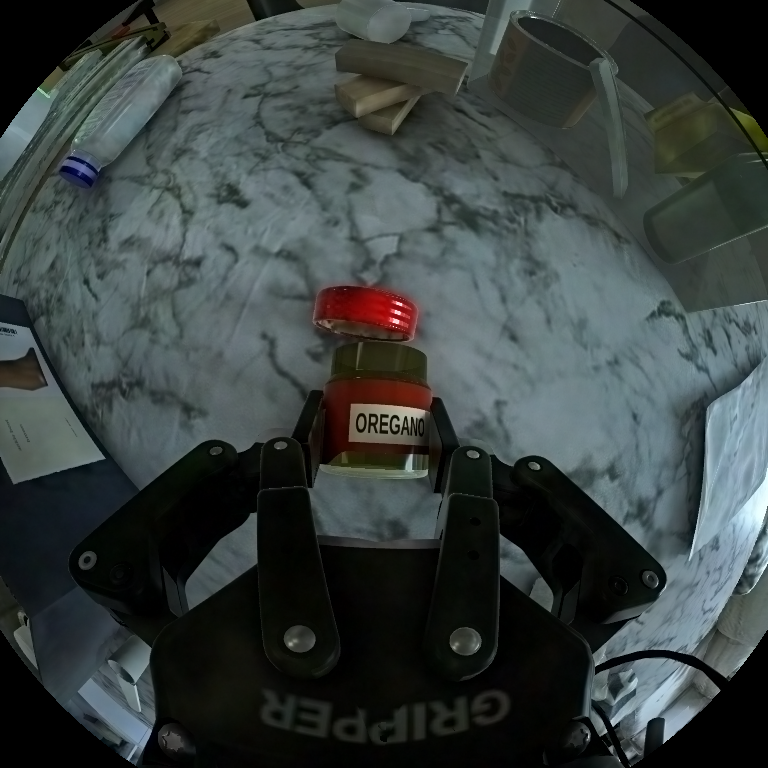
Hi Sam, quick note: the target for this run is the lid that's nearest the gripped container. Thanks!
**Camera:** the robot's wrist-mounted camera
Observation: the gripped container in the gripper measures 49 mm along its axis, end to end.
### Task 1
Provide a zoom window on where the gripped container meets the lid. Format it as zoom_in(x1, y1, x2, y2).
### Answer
zoom_in(220, 250, 500, 530)
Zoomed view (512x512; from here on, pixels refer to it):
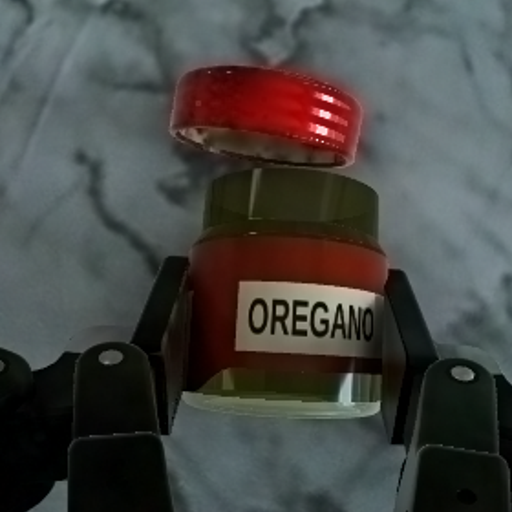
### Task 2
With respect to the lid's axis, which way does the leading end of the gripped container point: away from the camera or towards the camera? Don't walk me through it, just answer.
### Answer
away
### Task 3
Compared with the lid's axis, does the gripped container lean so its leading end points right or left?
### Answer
left
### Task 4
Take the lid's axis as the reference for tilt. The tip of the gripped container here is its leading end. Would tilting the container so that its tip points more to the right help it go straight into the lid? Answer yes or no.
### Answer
yes
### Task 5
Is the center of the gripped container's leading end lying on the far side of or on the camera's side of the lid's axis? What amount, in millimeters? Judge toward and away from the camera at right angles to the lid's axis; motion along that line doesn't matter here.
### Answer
Hard to tell from this view: probably between 2 mm to the camera's side and 9 mm to the far side. A closer look or another angle would help.
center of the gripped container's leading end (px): (292, 197)
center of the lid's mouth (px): (261, 149)
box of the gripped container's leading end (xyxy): [206, 167, 378, 221]
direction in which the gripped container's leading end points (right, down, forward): [0.04, -0.97, 0.23]
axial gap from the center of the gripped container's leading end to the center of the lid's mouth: 10 mm
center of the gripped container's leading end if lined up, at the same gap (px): (253, 191)
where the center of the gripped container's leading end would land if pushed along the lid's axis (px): (299, 155)
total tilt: 14°
